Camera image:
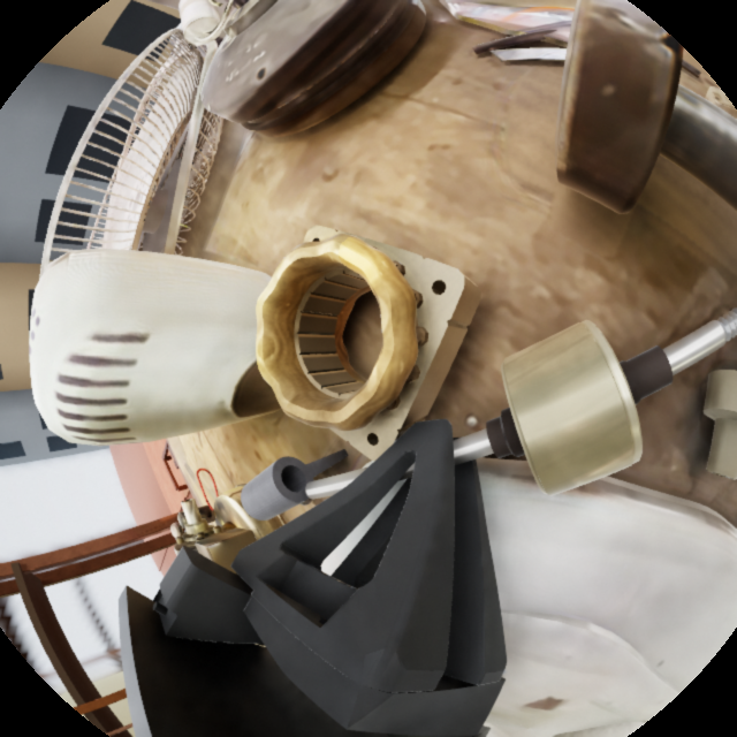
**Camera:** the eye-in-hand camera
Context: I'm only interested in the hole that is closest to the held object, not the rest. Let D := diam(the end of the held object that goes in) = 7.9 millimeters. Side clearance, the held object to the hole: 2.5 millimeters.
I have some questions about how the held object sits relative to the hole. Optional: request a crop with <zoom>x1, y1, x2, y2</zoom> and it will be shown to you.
<zoom>260, 440, 380, 560</zoom>
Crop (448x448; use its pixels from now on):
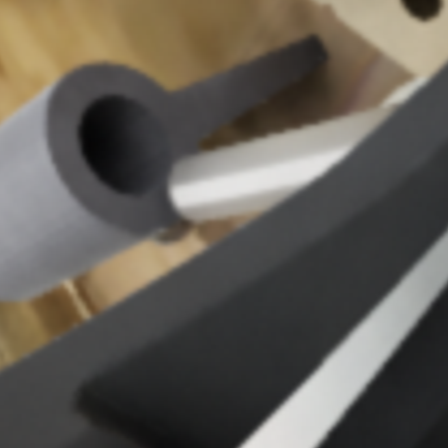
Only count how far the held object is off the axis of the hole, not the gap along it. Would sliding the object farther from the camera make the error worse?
Yes
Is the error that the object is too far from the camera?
Yes
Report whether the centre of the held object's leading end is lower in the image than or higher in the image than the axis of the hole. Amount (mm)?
Lower, 8.5 mm
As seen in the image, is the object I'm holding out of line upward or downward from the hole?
downward
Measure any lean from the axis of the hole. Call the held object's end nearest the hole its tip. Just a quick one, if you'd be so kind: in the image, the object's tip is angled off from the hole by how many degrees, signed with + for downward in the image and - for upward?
-11.5°
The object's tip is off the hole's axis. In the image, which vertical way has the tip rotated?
Up
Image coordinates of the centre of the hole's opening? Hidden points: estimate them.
(126, 145)
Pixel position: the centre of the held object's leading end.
(188, 190)
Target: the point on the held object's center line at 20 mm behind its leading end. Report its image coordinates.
(307, 164)
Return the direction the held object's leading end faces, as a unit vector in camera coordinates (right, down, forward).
[-0.76, 0.40, 0.51]
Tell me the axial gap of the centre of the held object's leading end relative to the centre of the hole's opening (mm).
1.3 mm
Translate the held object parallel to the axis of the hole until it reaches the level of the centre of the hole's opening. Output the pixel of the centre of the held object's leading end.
(182, 193)
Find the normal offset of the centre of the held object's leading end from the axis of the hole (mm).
9.1 mm
